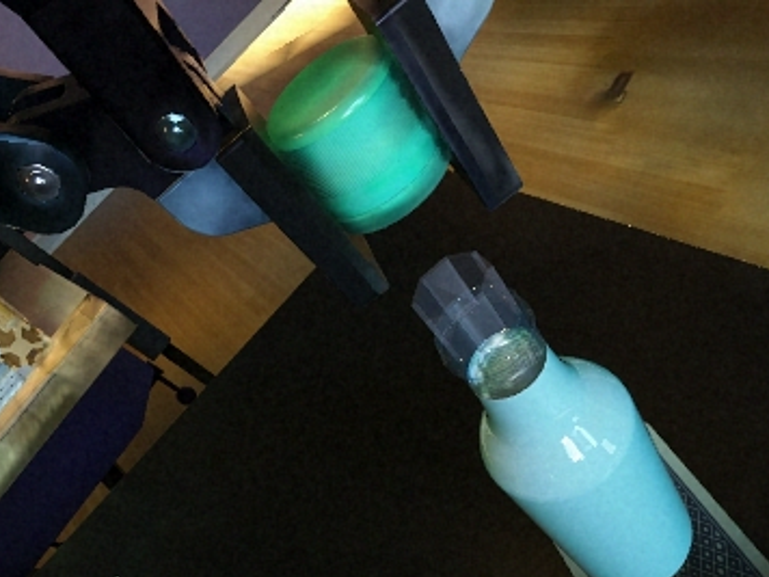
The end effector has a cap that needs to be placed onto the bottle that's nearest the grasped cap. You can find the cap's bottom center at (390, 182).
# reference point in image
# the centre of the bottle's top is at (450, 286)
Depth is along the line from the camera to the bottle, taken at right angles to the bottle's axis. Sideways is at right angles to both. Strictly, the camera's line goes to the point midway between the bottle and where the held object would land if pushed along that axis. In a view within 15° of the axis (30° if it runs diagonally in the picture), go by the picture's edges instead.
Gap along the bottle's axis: 0.0325 m
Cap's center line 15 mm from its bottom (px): (341, 113)
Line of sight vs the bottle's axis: 51°

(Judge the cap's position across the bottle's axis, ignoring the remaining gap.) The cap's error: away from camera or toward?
Toward the camera.

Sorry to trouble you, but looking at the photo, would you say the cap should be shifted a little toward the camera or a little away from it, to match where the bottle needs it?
away
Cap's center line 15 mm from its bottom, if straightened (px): (342, 113)
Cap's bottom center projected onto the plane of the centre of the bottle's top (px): (468, 293)
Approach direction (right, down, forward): [0.49, 0.49, 0.72]

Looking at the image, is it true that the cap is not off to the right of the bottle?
No

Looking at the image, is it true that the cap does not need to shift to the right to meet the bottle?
Yes
